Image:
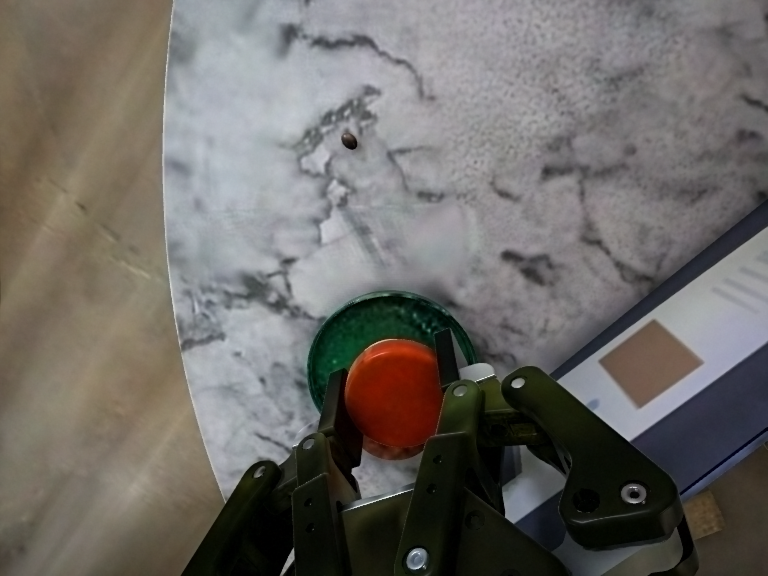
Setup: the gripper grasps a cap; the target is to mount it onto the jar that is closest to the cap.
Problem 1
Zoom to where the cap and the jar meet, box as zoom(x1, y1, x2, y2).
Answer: zoom(230, 240, 550, 560)
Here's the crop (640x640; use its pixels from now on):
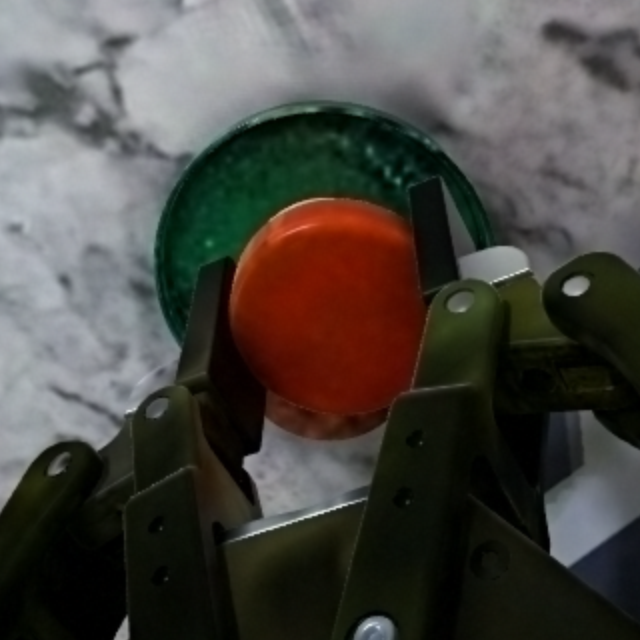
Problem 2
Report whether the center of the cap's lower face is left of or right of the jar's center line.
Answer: right
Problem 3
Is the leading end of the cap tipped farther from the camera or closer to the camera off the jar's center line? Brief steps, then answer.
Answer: If it were straight, the cap would be seen about 25° from end-on
It's seen about 31° from end-on
Its rear end leans 31 - 25 = 6° farther from the camera, so its leading end points closer to the camera
Answer: closer
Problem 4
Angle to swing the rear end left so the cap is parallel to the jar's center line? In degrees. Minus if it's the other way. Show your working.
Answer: Leading end at (339, 295)
10 mm back along its center line: (337, 323)
If it were straight, that would be at (338, 318)
The difference has a component of 0.7 px left
At about 5.23 px/mm, that's 0.7 / 5.23 = 0.1 mm
Its rear end leans asin(0.1 / 10) = 1° that way, so its leading end points right
Answer: -1
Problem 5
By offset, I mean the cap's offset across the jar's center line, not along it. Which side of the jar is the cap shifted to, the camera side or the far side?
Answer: The camera side, 21.3 mm.
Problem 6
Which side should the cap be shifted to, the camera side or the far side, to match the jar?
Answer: The far side, 21.3 mm.
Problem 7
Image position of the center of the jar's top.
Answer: (326, 359)
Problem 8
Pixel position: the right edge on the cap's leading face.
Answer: (448, 303)
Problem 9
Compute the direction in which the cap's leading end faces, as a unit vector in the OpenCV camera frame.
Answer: [0.07, -0.33, 0.94]
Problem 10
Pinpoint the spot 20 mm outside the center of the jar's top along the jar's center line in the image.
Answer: (323, 408)
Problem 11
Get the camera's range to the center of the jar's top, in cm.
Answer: 22.0 cm
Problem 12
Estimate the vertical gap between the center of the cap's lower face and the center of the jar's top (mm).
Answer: 13.1 mm
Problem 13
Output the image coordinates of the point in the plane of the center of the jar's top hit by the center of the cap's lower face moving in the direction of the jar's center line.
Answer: (340, 270)
